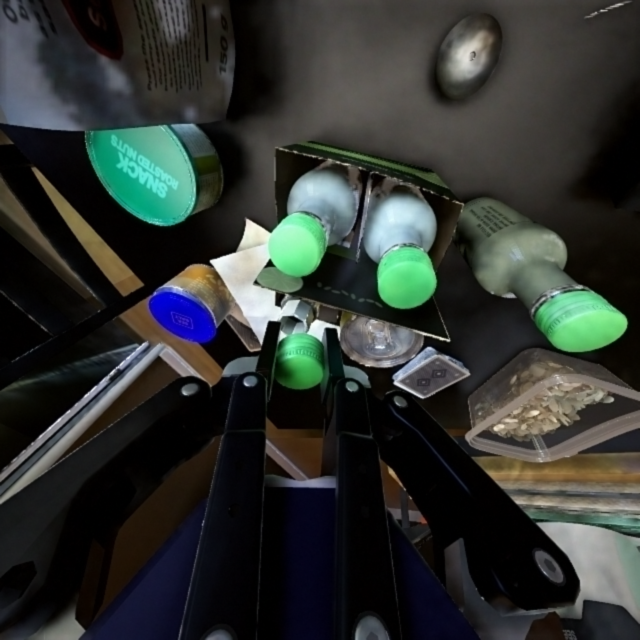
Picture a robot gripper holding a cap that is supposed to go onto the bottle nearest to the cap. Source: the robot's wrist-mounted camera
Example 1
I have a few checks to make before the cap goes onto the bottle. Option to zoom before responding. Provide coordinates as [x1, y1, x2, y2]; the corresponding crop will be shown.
[260, 280, 360, 380]
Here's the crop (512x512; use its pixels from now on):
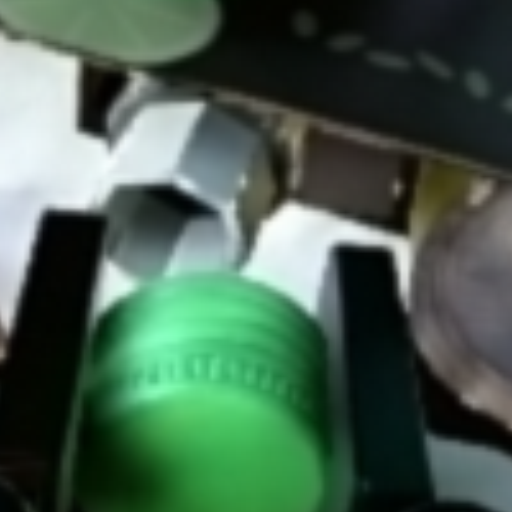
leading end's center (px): [208, 355]
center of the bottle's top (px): [164, 237]
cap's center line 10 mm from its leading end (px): [204, 427]
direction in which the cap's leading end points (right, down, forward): [-0.03, -0.60, 0.80]
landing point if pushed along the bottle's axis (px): [245, 251]
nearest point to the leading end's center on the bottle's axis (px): [118, 339]

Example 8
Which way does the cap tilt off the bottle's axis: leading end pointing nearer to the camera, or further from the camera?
further

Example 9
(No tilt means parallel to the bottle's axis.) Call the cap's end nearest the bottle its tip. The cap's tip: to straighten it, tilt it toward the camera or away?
Toward, by 6.6°.

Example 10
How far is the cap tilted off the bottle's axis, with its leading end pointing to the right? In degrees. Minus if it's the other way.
-11.6

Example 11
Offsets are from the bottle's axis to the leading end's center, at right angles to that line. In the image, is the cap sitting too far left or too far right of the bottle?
Right

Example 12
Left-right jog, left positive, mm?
9 mm
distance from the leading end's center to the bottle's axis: 10 mm
